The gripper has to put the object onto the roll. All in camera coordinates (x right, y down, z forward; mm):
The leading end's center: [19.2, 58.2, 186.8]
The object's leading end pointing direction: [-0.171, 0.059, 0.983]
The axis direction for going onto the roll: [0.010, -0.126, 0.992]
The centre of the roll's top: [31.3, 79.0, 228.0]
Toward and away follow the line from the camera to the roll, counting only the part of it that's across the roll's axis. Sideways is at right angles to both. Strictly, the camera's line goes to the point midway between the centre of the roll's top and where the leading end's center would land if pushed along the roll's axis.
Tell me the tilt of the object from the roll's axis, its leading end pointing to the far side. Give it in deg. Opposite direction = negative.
+8
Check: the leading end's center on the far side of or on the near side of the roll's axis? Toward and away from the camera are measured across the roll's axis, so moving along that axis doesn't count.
Near side
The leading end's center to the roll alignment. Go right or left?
Right
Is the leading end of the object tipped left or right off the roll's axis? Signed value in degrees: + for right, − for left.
-13
